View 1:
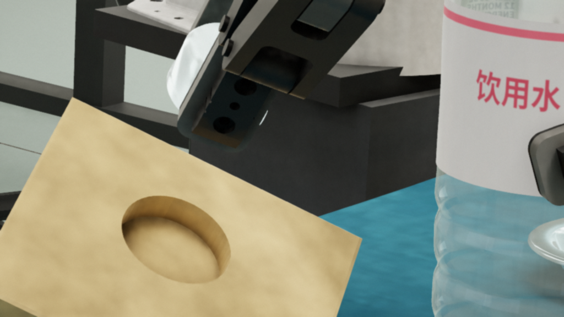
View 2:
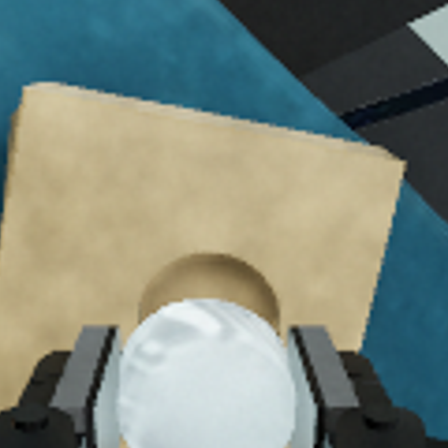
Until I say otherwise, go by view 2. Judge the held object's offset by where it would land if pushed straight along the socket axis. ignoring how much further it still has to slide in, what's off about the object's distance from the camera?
it's too close
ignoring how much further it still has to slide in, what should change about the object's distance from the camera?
make it farther
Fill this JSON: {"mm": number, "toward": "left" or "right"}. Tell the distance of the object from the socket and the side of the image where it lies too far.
{"mm": 1.0, "toward": "left"}
